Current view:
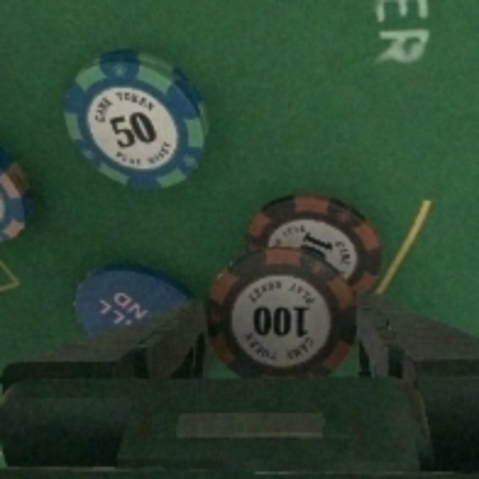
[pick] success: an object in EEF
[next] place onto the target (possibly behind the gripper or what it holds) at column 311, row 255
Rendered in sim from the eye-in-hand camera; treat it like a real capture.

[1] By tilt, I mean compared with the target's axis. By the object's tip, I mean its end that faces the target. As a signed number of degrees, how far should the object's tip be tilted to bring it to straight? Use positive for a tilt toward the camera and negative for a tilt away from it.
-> +26.3°
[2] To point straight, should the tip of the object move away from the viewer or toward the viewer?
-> toward
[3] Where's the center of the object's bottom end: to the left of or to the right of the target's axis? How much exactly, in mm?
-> 3.1 mm left
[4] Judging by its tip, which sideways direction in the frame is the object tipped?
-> Left
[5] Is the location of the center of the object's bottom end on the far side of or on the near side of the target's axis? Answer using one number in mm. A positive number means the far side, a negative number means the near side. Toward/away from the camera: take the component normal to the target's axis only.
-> 0.7
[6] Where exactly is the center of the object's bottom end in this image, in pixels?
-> (280, 317)
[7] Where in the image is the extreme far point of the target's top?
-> (297, 301)
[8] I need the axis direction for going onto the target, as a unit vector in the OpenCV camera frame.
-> [0.30, -0.66, 0.69]
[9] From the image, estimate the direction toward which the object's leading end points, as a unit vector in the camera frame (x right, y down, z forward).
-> [0.14, -0.30, 0.94]
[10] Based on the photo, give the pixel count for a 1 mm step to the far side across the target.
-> 2.6
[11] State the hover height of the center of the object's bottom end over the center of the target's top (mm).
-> 26.1
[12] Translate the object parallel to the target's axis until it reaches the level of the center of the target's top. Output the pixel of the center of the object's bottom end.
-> (300, 253)
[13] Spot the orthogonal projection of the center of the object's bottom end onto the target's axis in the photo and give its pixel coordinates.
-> (292, 319)
